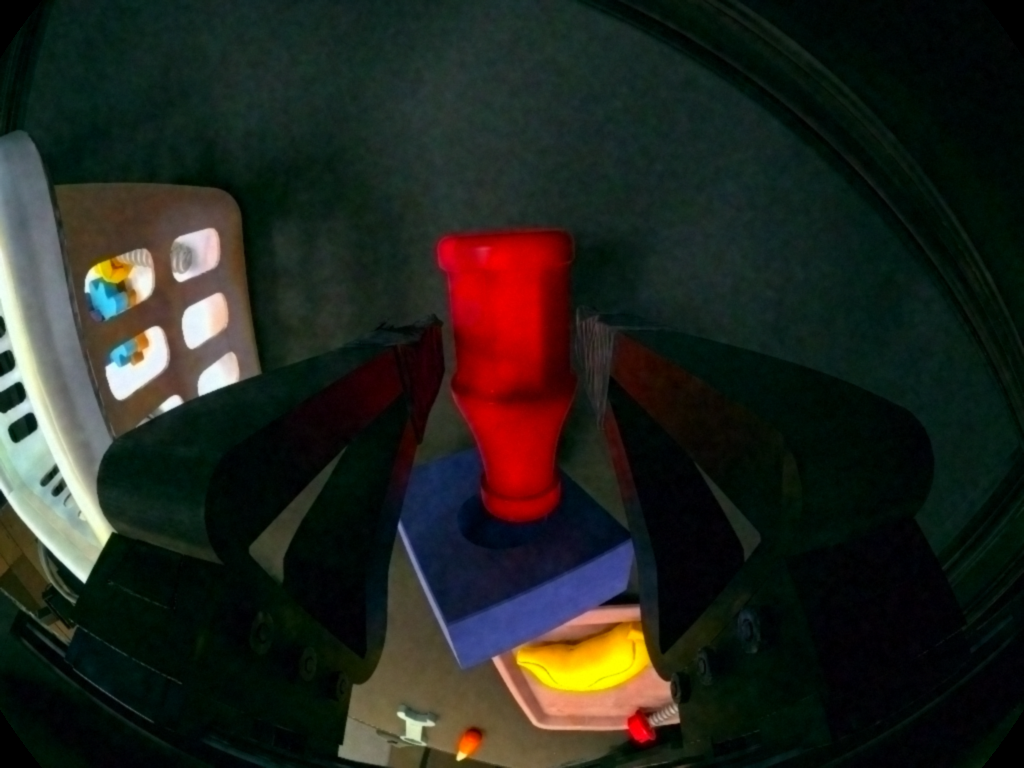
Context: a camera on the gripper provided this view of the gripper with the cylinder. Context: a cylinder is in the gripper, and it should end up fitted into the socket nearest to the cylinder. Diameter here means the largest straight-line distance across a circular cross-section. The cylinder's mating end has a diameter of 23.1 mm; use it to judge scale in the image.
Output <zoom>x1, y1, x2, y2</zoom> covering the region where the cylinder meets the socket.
<zoom>290, 170, 750, 630</zoom>
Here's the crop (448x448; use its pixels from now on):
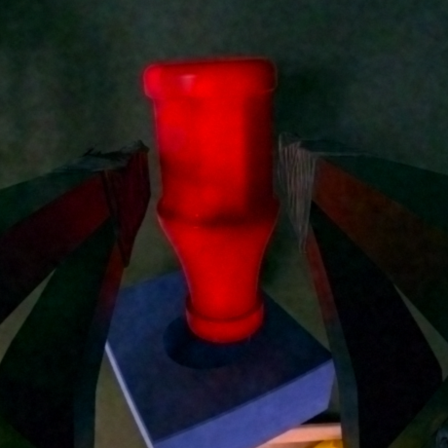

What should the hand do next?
Swing the cylinder's back end 2.7° toward the camera, pivoting on its leading end. Shift the cylinder 6 mm left. Then guide it straight in.

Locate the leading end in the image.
(225, 319)

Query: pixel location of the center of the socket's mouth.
(206, 336)

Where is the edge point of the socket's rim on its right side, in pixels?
(250, 332)

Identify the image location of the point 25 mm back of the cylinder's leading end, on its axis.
(221, 248)

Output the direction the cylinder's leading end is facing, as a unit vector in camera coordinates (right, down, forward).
[0.06, 0.92, 0.39]

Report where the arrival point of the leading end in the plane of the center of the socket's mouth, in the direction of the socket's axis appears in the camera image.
(226, 335)
